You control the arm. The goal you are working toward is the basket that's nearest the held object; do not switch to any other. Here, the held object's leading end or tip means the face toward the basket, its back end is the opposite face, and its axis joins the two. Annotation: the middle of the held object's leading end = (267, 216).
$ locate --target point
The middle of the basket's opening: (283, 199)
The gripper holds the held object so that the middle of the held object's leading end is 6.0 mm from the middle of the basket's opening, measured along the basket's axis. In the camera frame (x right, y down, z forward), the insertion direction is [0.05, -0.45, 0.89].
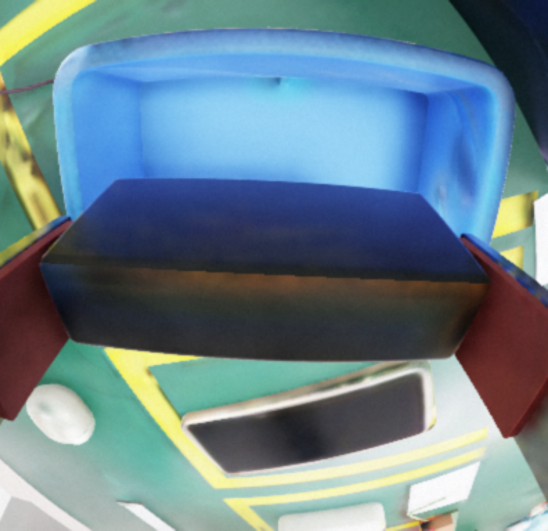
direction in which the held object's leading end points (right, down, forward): [0.03, -0.58, 0.81]
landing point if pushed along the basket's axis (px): (268, 210)
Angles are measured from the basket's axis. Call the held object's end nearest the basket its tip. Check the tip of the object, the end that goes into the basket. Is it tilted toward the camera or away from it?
Toward the camera
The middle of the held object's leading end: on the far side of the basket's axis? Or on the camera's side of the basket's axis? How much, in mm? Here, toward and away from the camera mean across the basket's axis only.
4 mm to the far side
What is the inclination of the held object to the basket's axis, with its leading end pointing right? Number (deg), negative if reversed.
-1
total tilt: 9°
